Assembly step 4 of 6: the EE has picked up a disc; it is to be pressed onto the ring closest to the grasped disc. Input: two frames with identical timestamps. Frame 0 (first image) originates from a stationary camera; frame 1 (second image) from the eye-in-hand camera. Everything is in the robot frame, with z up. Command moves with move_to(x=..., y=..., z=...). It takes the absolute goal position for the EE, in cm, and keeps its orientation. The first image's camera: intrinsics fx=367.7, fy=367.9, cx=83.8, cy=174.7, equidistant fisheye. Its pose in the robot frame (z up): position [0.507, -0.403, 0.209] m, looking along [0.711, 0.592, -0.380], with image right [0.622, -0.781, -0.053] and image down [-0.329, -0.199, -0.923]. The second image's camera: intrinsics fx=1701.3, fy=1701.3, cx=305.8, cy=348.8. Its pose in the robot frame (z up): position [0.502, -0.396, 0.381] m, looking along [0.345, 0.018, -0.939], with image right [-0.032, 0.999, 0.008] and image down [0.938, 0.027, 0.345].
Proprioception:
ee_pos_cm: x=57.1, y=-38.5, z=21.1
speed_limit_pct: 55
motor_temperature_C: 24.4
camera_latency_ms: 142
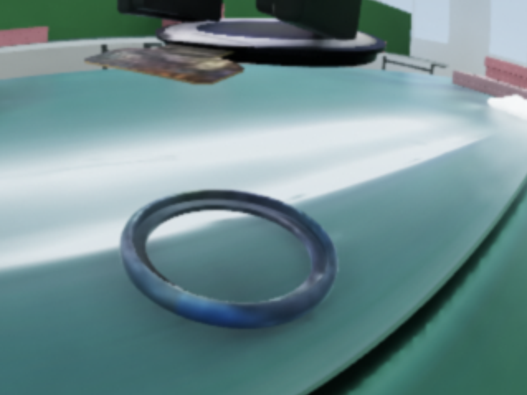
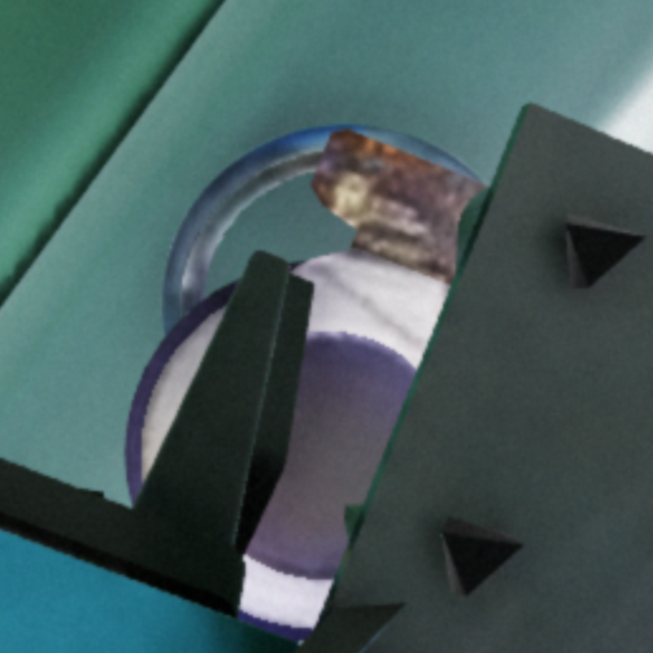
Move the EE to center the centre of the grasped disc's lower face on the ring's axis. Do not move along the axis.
move_to(x=57.5, y=-38.4, z=21.1)
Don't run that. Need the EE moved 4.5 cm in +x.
move_to(x=61.6, y=-38.5, z=21.1)
